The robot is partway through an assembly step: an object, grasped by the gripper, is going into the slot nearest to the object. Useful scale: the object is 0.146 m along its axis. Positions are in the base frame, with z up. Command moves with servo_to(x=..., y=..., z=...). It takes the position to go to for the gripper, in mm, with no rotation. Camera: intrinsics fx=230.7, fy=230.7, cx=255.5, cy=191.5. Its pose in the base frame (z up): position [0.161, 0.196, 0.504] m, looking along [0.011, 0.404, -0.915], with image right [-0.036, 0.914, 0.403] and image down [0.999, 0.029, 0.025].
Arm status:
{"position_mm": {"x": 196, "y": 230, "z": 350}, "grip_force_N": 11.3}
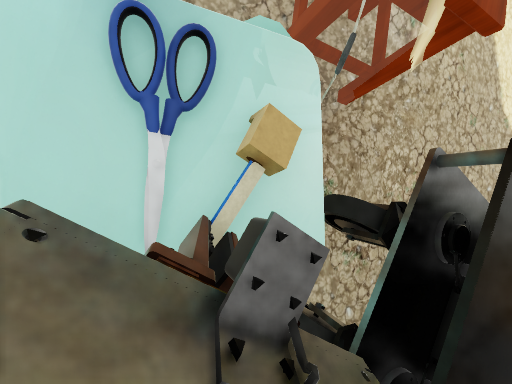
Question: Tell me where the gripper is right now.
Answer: {"x": 196, "y": 230, "z": 350}
